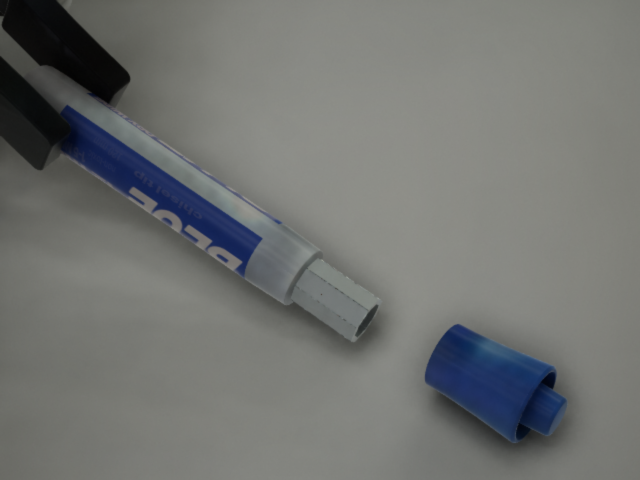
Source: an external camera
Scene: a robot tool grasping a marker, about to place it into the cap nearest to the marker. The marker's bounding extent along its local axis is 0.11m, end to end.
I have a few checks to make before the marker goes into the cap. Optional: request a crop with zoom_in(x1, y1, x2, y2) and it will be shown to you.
zoom_in(190, 140, 520, 470)
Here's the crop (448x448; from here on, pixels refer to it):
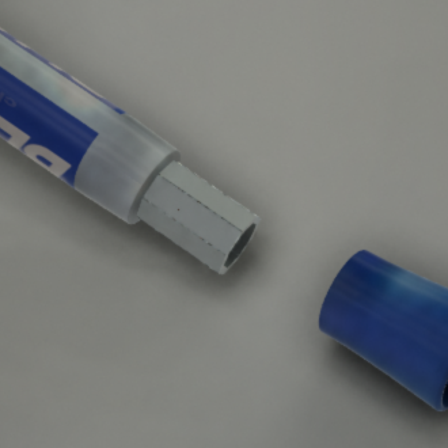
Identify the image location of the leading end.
(240, 245)
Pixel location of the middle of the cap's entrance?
(344, 291)
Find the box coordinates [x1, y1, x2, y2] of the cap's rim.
[321, 253, 367, 328]
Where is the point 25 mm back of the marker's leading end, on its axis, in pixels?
(127, 169)
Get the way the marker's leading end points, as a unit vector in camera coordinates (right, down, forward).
[0.80, 0.54, -0.26]
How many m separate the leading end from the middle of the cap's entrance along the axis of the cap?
0.0210 m
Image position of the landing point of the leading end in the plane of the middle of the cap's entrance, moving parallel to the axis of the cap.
(339, 302)
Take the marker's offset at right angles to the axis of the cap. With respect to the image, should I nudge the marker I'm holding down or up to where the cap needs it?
up
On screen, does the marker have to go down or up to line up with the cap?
Up
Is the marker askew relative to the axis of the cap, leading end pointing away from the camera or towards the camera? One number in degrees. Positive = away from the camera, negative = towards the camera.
13
